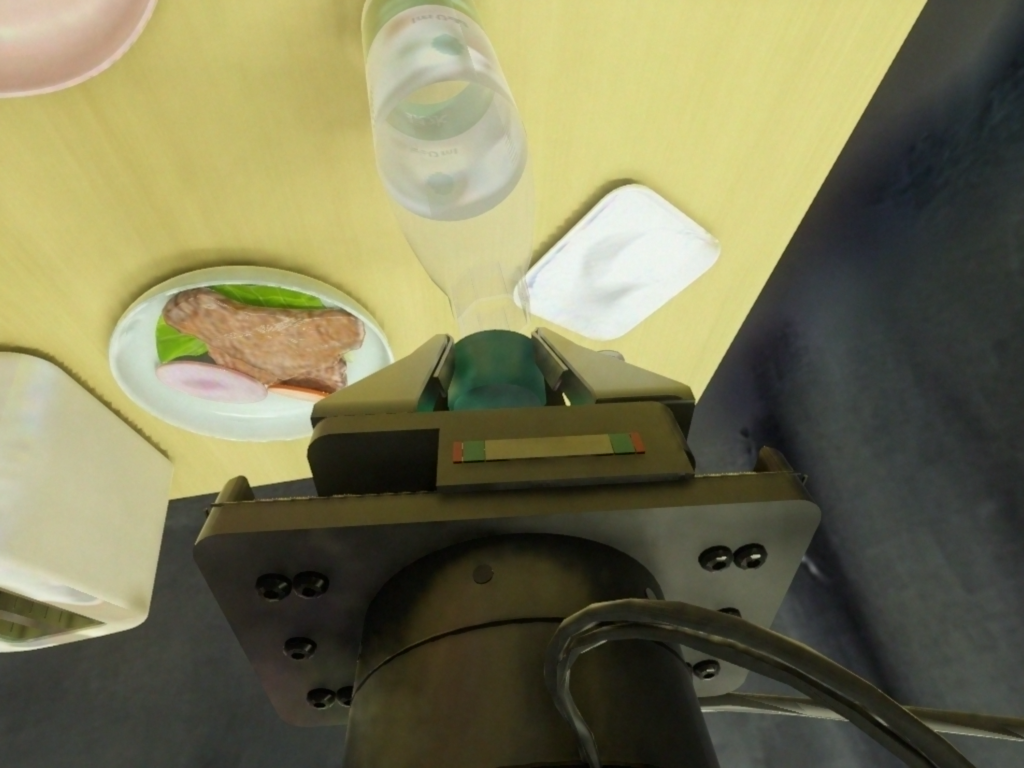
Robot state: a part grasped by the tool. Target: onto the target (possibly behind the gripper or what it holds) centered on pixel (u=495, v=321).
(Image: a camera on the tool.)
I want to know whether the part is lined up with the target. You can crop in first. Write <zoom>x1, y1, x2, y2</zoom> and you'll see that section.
<zoom>400, 250, 580, 430</zoom>
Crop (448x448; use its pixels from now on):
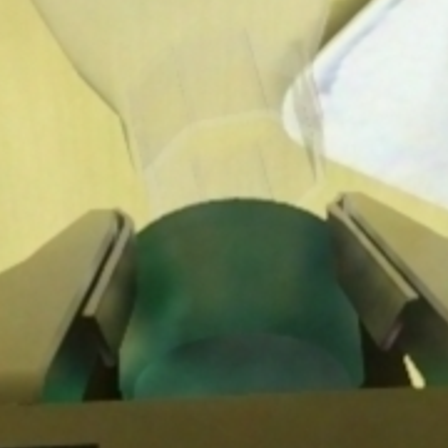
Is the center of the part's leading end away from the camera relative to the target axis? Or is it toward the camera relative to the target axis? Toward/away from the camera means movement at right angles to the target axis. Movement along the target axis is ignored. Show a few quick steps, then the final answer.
Leading end at [237, 277], target at [238, 178]
Gap along the axis ≈ 7.8 mm
Pushed straight on, it lands at [226, 233]
Its miss has a component of 50.4 px away from the camera
Scale that way ≈ 4.88 px/mm
Offset = 50.4 / 4.88 = 10.3 mm
=> away
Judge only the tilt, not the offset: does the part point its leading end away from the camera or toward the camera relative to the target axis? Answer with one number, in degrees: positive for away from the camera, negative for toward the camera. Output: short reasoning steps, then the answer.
If it were straight, the part would be seen about 53° from end-on
It's seen about 52° from end-on
Its back end leans 53 - 52 = 1° toward the camera, so its leading end points away from the camera
=> 1
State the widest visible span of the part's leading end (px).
243
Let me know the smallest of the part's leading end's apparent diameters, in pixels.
150
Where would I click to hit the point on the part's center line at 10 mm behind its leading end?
[240, 339]
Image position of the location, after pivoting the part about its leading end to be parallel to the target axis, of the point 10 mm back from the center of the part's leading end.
[252, 339]
